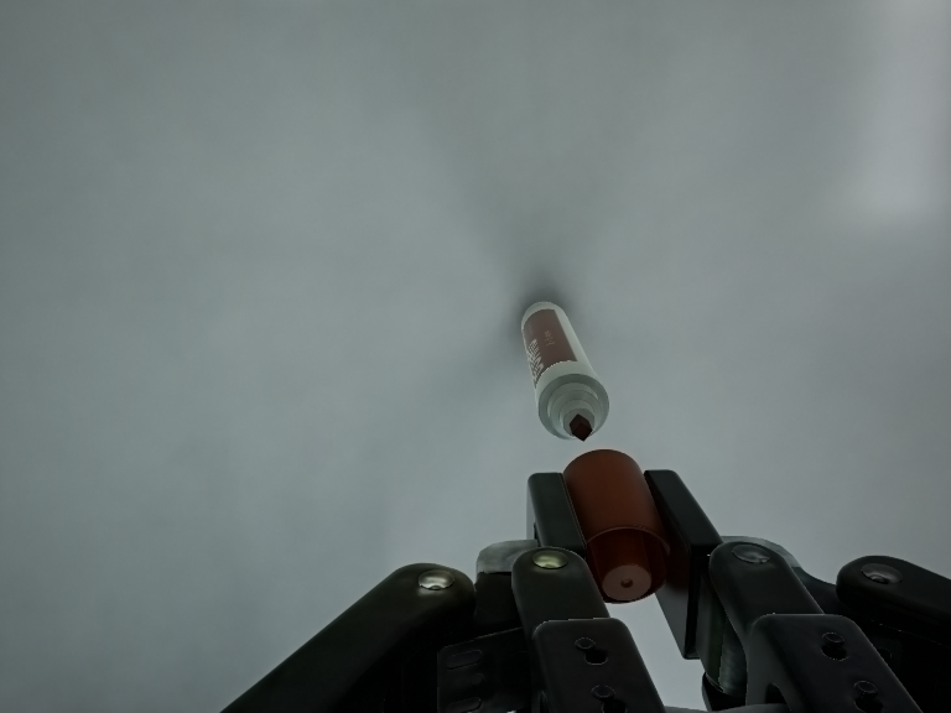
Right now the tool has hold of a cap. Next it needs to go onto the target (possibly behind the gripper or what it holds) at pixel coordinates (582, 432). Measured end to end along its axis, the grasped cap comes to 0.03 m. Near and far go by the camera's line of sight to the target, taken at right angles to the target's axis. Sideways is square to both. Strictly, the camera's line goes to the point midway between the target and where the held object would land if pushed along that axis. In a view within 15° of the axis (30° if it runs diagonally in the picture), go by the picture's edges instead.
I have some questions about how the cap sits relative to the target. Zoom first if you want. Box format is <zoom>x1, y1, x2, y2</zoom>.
<zoom>490, 360, 720, 590</zoom>
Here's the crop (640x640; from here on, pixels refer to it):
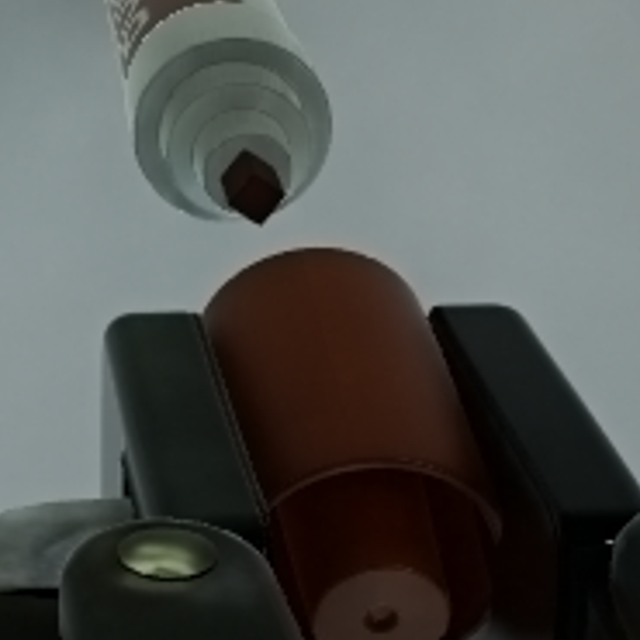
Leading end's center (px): (309, 341)
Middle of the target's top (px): (257, 200)
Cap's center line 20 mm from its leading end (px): (354, 514)
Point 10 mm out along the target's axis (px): (273, 247)
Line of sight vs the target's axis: 22 degrees
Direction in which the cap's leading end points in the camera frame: [-0.01, -0.46, 0.89]
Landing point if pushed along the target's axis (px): (290, 288)
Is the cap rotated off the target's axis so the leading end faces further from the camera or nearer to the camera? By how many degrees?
11 degrees nearer
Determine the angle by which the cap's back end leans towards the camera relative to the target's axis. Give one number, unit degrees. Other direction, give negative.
-11
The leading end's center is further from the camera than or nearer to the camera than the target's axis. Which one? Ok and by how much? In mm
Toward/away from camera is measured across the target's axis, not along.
8 mm further
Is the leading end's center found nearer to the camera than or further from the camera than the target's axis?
Further
